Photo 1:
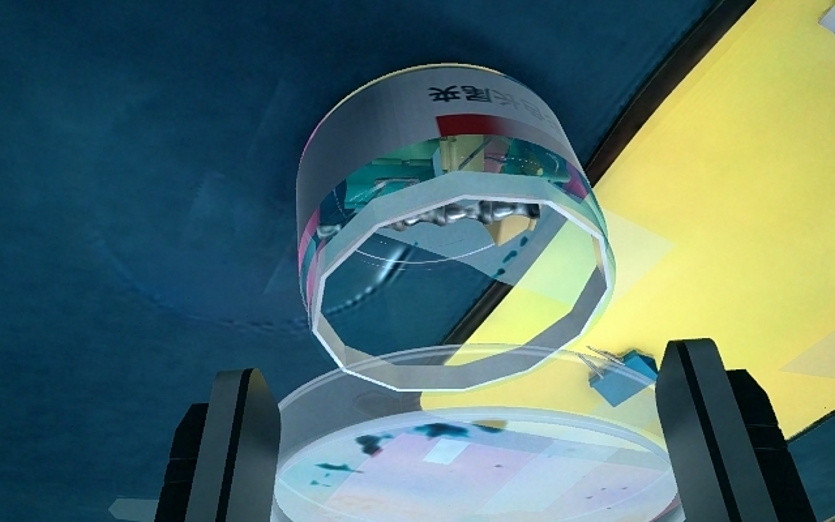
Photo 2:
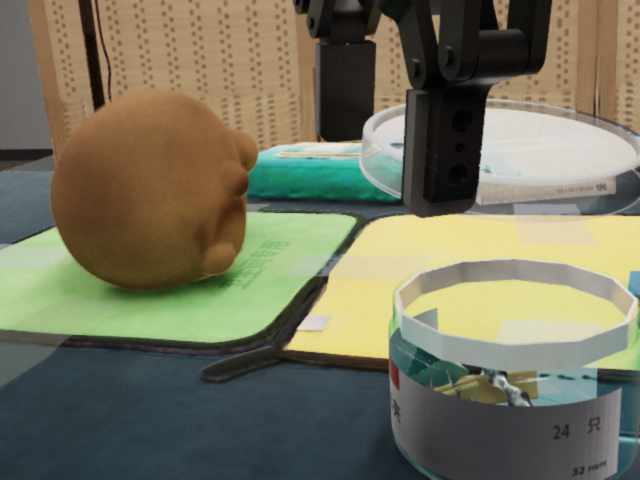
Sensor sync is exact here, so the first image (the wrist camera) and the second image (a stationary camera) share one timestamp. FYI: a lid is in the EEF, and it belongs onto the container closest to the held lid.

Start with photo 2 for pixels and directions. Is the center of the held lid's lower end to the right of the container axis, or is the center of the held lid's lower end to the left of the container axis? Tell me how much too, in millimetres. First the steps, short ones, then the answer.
Leading end at (497, 168), container at (511, 295)
Gap along the axis ≈ 55.5 mm
Pushed straight on, it lands at (497, 307)
Its miss has a component of 13.7 px left
Scale that way ≈ 2.58 px/mm
Offset = 13.7 / 2.58 = 5.3 mm
Answer: 5.3 mm left

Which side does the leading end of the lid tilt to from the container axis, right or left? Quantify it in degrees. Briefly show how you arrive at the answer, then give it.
Leading end at (497, 168)
10 mm back along its center line: (501, 142)
If it were straight, that would be at (498, 141)
The difference has a component of 3.1 px right
At about 2.8 px/mm, that's 3.1 / 2.8 = 1.1 mm
Its tail end leans asin(1.1 / 10) = 6° that way, so its leading end points left
Answer: 6° left

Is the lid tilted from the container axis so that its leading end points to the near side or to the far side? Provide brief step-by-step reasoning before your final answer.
Leading end at (497, 168)
10 mm back along its center line: (501, 142)
If it were straight, that would be at (498, 141)
The difference has a component of 0.5 px to the near side
At about 0.49 px/mm, that's 0.5 / 0.49 = 1.0 mm
Its tail end leans asin(1.0 / 10) = 6° that way, so its leading end points to the far side
Answer: Far side

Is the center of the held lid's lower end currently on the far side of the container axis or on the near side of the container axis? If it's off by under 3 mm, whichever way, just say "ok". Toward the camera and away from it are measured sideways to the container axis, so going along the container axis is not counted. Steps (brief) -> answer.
Photo 2: leading end at (497, 168), container at (511, 295)
Photo 1: leading end at (471, 459), container at (465, 308)
Let g be the gap along the axis, d the offset away from photo 2's camera, and s the offset to the right in photo 2
s ≈ -5.3 mm
In photo 2 it looks 46.9 mm out along the axis: 0.93 g + 0.36 d = 46.9
In photo 1 it looks -7.3 mm across the axis (right is positive): 0.8 d - 0.6 s = -7.3
Solving: g = 55.5 mm, d = -13.1 mm
Answer: Near side
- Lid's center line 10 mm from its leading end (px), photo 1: (473, 499)
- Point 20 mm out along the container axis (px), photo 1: (478, 360)
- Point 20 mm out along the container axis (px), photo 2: (511, 248)
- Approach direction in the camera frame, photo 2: [0.06, 0.95, 0.29]
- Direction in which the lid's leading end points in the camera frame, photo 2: [-0.02, 0.91, 0.41]
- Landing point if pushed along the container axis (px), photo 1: (435, 290)

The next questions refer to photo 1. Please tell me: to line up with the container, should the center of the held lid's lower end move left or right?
Right
